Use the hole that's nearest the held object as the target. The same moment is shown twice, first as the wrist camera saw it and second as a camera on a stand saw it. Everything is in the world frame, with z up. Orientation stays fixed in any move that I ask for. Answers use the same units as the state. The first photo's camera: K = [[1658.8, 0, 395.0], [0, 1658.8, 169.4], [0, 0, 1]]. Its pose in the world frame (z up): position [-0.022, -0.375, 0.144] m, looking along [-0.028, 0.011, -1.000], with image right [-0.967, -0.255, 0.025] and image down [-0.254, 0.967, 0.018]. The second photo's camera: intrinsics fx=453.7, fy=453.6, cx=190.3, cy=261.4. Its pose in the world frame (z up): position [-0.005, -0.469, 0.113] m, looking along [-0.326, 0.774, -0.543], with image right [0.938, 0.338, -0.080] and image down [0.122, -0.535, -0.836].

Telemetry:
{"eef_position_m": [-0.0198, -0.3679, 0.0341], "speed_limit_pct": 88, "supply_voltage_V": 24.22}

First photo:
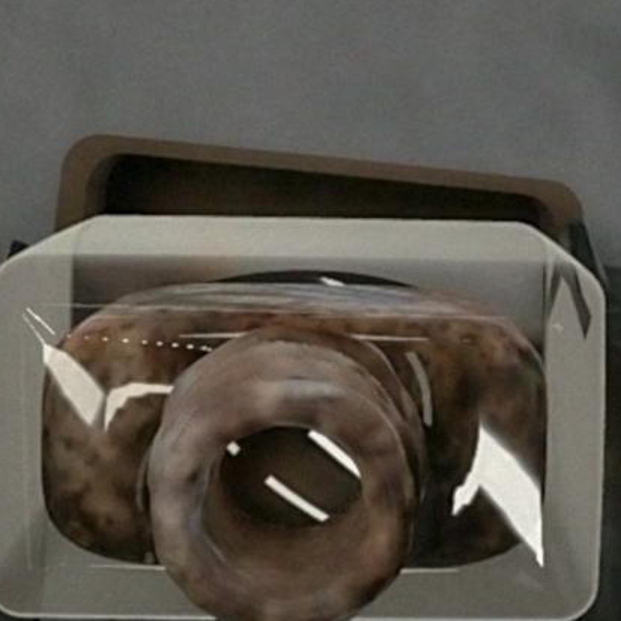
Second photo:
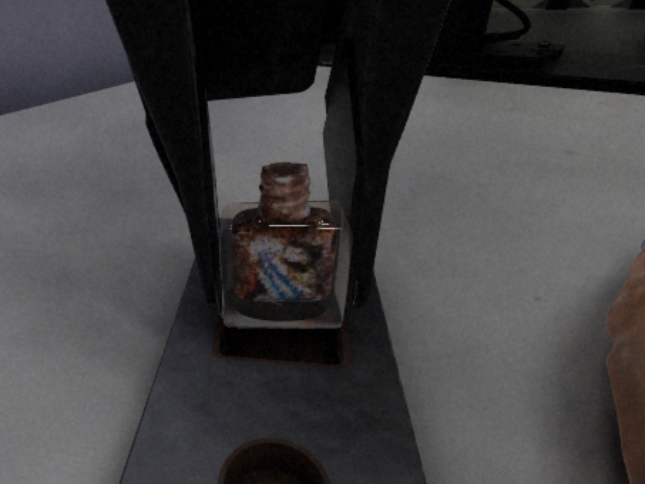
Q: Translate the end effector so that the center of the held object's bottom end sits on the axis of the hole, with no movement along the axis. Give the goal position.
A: [-0.0192, -0.3696, 0.0341]
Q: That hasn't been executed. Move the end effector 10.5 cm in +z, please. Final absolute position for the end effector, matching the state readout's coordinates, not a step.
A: [-0.0198, -0.3679, 0.1391]
